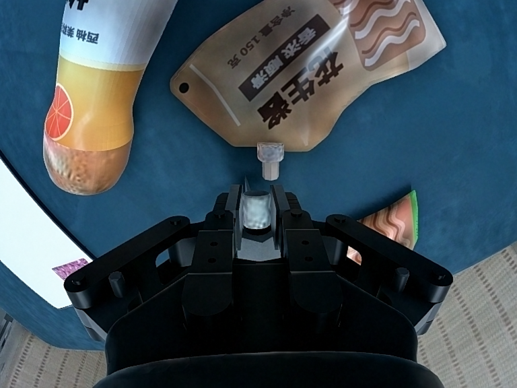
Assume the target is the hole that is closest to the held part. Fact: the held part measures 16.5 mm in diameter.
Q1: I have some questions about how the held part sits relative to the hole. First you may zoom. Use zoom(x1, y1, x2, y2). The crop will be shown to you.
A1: zoom(200, 170, 300, 270)
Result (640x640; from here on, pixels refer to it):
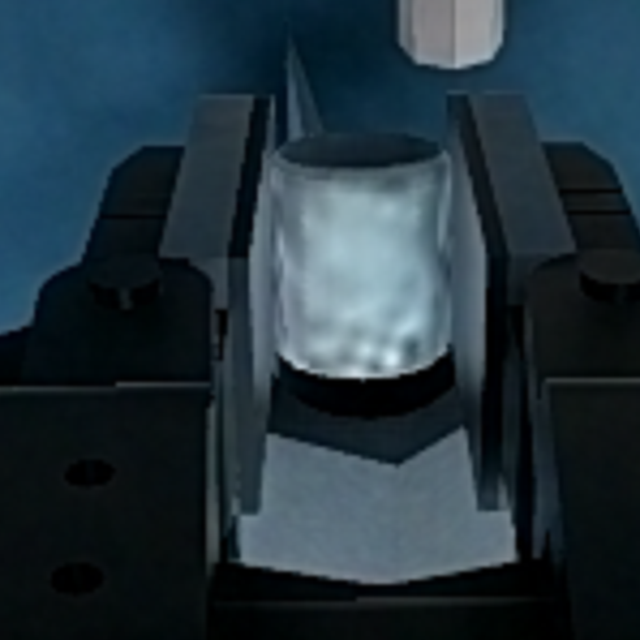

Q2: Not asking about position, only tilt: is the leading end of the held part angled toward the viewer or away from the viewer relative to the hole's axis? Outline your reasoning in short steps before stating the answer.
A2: If it were straight, the held part would be seen about 49° from end-on
It's seen about 69° from end-on
Its back end leans 69 - 49 = 20° away from the viewer, so its leading end points toward the viewer
Answer: toward

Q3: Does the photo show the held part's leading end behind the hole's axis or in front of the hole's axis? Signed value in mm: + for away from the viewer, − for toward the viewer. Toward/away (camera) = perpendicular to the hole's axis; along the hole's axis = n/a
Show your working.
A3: Leading end at (362, 352), hole at (368, 351)
Gap along the axis ≈ 5.1 mm
Pushed straight in, it lands at (363, 393)
Its miss has a component of 41.3 px toward the viewer
Scale that way ≈ 6.99 px/mm
Offset = 41.3 / 6.99 = 5.9 mm
Answer: -5.9

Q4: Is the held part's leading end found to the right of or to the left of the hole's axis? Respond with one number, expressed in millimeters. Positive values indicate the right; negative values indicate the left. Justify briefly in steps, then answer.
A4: Leading end at (362, 352), hole at (368, 351)
Gap along the axis ≈ 5.1 mm
Pushed straight in, it lands at (363, 393)
Its miss has a component of 6.2 px to the left
Scale that way ≈ 10.52 px/mm
Offset = 6.2 / 10.52 = 0.6 mm
Answer: -0.6

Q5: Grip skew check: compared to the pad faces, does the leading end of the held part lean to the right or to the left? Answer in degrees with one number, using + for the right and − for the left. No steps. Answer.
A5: 0

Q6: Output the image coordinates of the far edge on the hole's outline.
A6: (366, 289)

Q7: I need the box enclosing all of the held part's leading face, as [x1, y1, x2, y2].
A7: [273, 322, 451, 385]

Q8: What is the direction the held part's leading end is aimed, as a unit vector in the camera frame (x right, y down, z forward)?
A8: [0.01, 0.97, 0.24]

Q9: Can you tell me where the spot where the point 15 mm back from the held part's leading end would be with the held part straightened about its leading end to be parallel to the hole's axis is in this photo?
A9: (359, 221)
